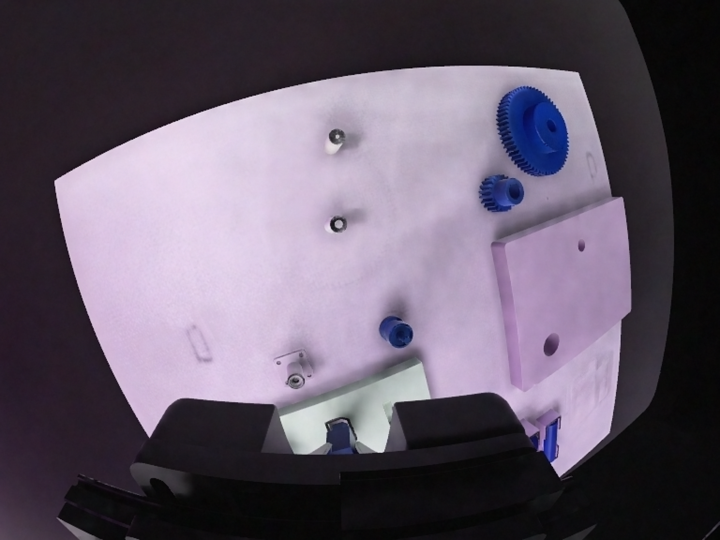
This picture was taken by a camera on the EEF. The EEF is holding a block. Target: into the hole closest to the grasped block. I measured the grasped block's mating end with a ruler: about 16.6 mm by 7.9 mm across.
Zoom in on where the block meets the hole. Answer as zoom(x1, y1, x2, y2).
zoom(310, 380, 410, 480)
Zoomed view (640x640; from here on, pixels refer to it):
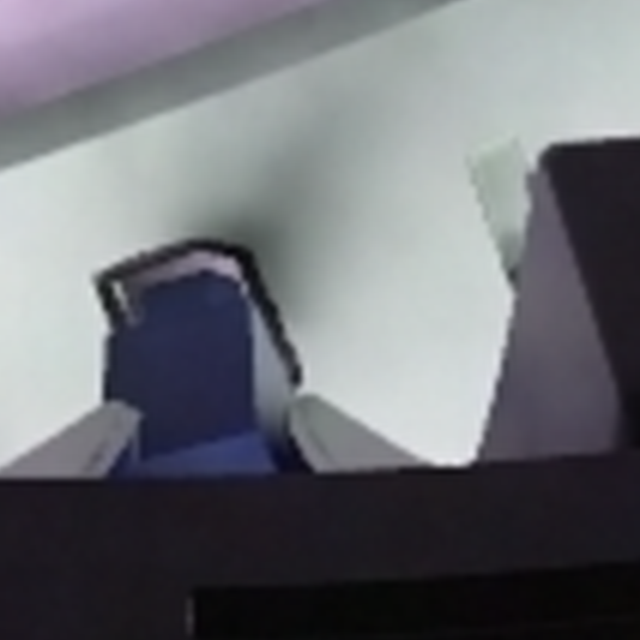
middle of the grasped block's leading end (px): (220,347)
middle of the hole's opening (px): (204,344)
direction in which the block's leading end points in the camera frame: [-0.06, -0.13, 0.99]
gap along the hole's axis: 5.1 mm
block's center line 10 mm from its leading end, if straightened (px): (246,415)
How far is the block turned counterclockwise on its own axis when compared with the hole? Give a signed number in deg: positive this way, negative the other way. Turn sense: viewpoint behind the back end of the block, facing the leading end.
1
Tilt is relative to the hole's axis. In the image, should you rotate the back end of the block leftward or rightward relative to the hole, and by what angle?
Rightward, 11°
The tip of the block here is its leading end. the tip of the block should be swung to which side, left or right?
left
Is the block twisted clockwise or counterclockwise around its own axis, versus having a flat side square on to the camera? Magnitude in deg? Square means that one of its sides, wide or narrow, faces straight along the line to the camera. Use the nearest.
counterclockwise, 18°
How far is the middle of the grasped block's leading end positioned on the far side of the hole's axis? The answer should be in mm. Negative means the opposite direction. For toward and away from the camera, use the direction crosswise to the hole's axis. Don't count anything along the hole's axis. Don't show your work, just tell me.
-3.0
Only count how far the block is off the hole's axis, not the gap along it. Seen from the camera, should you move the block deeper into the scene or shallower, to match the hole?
Deeper
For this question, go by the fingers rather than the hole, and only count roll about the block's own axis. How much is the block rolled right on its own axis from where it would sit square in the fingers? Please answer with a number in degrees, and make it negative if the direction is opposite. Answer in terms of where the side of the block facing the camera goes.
-17
